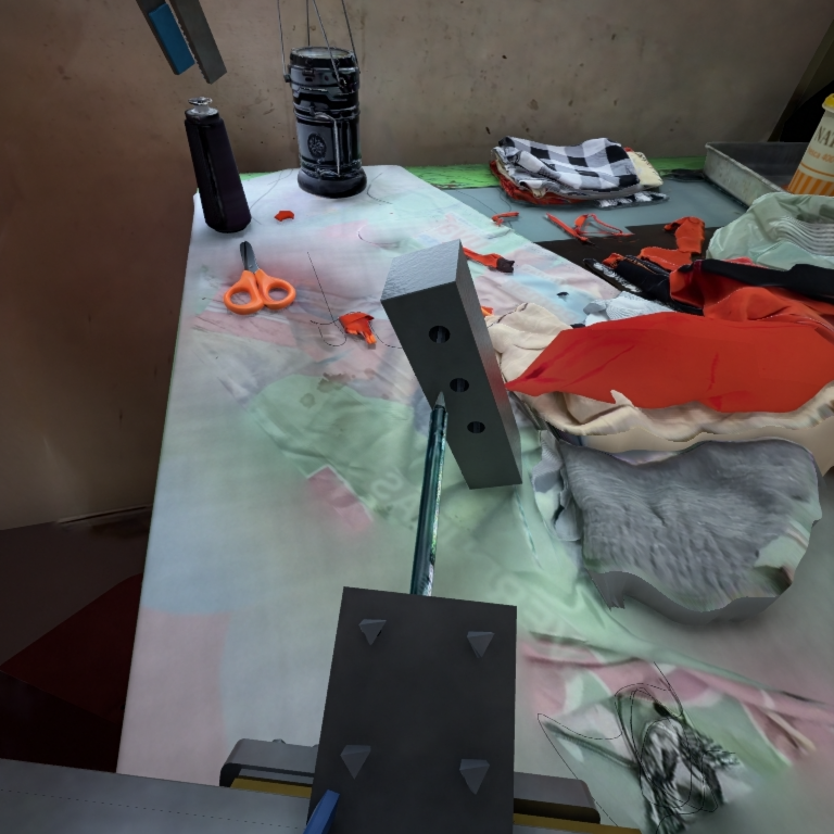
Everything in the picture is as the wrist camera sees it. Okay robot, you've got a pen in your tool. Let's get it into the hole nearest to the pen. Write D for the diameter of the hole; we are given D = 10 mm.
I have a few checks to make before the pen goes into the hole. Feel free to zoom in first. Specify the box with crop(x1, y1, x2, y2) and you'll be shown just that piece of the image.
crop(390, 340, 500, 450)
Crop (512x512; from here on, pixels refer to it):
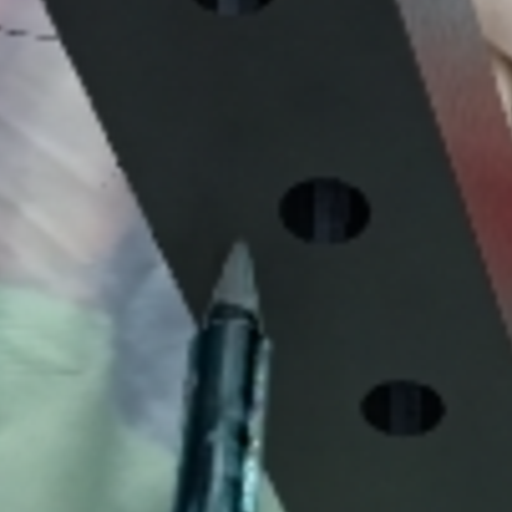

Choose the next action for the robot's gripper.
Swing the pen's back end 8° nearer to the camera, pivoting on its leading end. Move the pen 9 mm to the right and 1 mm further from the camera. Then guide it straight in.
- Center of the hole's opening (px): (324, 211)
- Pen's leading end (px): (241, 235)
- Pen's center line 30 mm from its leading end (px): (217, 467)
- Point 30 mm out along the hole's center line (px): (309, 413)
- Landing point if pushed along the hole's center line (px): (245, 200)
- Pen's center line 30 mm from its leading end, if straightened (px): (217, 442)
